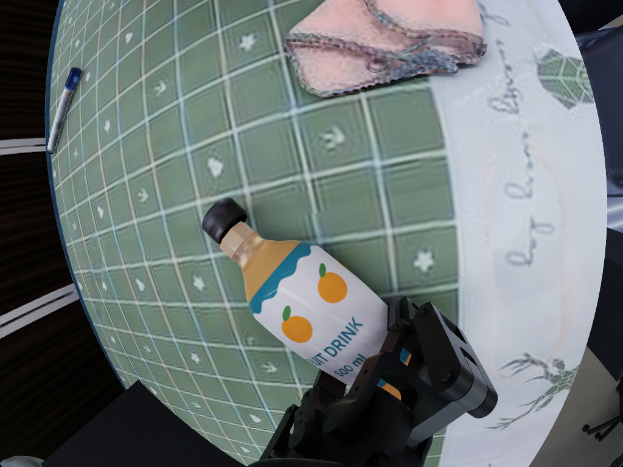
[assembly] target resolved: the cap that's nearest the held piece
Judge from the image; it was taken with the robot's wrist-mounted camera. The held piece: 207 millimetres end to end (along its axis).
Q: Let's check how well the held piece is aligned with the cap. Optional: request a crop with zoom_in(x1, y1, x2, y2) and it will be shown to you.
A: zoom_in(140, 150, 300, 310)
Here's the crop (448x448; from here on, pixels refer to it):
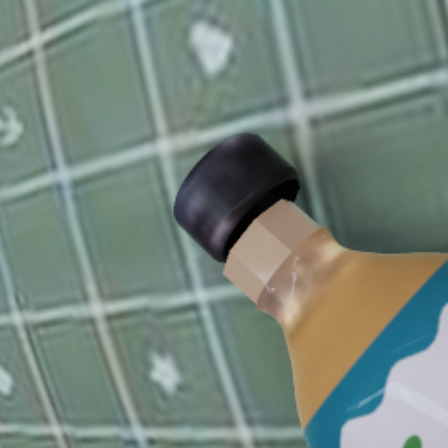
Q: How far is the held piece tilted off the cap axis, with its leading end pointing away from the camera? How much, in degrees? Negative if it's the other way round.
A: -1
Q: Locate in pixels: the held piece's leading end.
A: (257, 237)
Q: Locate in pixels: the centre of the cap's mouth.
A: (262, 220)
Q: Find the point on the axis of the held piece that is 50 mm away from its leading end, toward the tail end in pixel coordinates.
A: (414, 374)
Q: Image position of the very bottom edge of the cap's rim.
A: (225, 260)
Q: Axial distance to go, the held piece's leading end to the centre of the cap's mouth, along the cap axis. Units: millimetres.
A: 2.1 mm
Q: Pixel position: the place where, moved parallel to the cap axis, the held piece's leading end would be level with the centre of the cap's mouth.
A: (251, 231)
